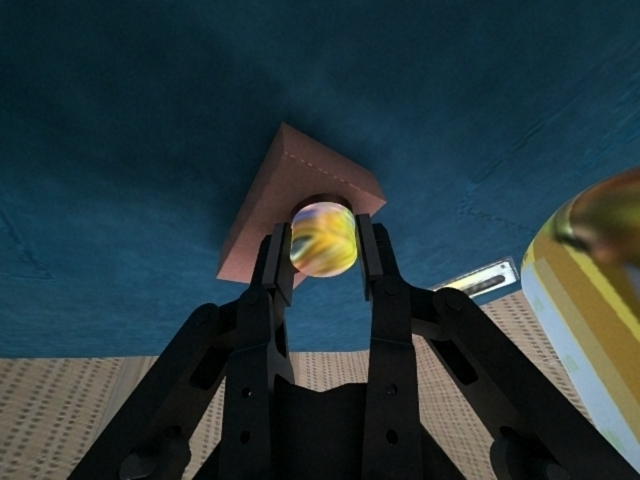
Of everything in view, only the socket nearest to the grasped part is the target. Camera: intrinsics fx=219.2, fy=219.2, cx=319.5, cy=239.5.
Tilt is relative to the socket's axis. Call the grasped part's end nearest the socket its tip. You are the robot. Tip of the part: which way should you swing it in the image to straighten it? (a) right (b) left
b
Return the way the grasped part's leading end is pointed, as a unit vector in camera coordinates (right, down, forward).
[-0.01, -0.75, 0.67]
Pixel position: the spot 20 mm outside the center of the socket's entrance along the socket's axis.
x=326, y=246
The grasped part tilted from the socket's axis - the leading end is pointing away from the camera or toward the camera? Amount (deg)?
5° away
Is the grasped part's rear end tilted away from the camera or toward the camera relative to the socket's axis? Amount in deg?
5° toward
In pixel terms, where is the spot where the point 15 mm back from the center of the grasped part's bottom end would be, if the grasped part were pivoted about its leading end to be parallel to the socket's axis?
x=327, y=247
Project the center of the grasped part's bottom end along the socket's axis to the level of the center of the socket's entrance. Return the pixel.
x=321, y=218
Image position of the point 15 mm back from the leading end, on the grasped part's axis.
x=323, y=247
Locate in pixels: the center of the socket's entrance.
x=321, y=218
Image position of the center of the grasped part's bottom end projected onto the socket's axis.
x=322, y=226
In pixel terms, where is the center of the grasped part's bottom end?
x=323, y=226
